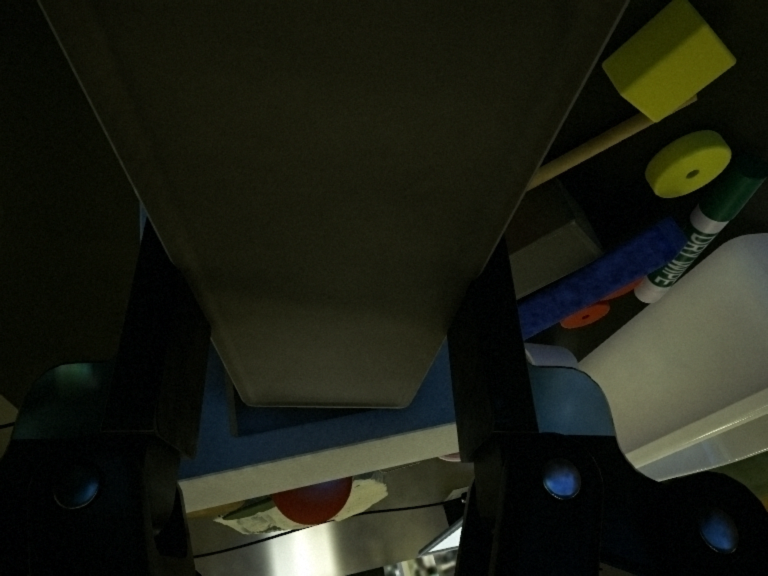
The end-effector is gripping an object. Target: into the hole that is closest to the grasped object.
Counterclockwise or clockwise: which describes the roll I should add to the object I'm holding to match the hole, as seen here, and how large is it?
Counterclockwise, 12.3°.
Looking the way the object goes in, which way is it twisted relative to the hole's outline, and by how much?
Clockwise, 12.3°
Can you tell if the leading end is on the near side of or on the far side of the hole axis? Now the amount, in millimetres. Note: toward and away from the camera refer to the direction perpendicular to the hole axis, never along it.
1.8 mm to the far side
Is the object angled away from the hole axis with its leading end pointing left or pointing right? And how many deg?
0.2° right
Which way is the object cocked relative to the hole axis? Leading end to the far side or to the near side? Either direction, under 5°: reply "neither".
neither
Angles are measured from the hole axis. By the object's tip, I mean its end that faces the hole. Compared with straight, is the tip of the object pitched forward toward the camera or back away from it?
The tip is pitched back away from the camera.
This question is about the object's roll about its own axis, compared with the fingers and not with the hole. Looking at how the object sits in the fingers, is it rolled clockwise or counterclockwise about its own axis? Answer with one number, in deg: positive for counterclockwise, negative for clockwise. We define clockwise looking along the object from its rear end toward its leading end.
-1.1
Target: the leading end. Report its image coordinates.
(329, 360)
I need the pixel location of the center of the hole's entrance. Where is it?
(311, 371)
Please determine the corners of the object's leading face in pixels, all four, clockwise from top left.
(253, 314), (405, 318), (408, 409), (243, 407)
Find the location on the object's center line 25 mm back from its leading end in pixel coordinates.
(330, 327)
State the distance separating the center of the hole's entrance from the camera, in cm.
15.9 cm
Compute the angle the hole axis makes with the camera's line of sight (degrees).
22.0
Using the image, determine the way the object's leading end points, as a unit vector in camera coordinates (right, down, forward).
[-0.10, 0.45, 0.89]
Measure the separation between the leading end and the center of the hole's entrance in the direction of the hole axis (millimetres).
2.9
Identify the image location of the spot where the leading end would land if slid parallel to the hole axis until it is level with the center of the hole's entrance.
(329, 364)
